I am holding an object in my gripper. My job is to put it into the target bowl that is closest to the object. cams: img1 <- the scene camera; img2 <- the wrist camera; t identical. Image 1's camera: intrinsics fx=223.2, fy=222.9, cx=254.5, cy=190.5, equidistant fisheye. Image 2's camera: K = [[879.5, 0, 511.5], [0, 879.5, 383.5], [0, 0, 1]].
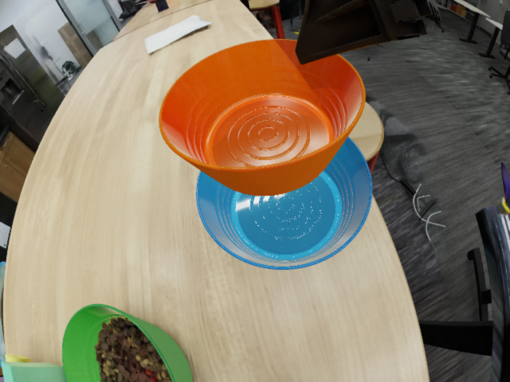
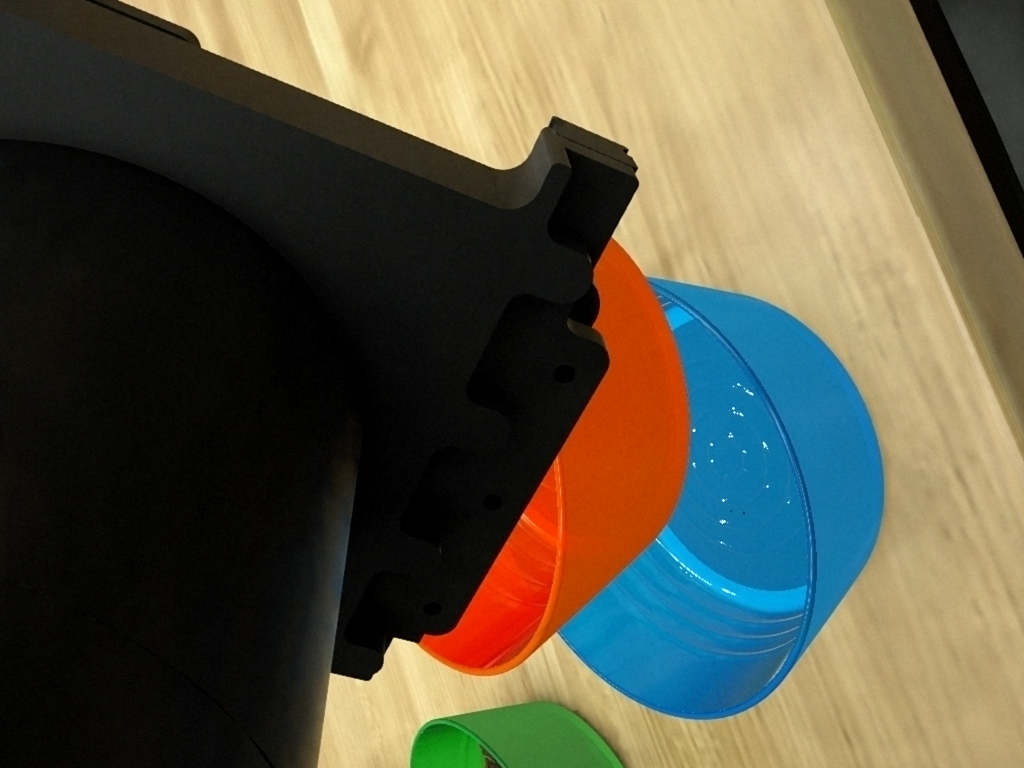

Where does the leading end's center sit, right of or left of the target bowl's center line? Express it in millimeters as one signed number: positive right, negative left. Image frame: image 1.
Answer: -6
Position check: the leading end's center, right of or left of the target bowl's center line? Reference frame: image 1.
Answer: Left
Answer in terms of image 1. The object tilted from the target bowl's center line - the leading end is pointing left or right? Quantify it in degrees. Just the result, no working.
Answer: Right, 0.5°
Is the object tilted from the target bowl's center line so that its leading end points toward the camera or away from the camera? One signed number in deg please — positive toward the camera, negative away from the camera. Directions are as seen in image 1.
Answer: -0.6
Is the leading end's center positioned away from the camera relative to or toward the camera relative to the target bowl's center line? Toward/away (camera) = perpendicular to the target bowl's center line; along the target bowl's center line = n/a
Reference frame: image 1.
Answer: Away
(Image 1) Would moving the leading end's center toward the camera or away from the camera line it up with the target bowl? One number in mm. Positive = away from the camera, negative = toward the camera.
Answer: -32
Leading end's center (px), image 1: (268, 137)
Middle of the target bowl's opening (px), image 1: (282, 176)
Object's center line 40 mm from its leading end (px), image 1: (259, 93)
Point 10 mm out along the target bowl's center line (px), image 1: (281, 167)
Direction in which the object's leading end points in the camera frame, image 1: [0.17, 0.46, 0.87]
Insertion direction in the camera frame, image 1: [0.16, 0.47, 0.87]
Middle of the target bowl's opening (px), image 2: (616, 497)
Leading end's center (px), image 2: (559, 387)
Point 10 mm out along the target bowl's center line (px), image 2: (588, 508)
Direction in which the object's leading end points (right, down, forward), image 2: [0.80, -0.22, 0.56]
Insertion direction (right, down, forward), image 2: [0.80, -0.21, 0.57]
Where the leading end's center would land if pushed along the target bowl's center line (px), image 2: (572, 383)
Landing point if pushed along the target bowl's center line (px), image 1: (268, 140)
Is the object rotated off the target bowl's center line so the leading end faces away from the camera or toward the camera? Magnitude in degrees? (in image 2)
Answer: Toward, 0.6°
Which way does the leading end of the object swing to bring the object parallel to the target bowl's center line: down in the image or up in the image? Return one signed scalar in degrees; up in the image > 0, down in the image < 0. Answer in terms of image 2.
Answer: -0.5
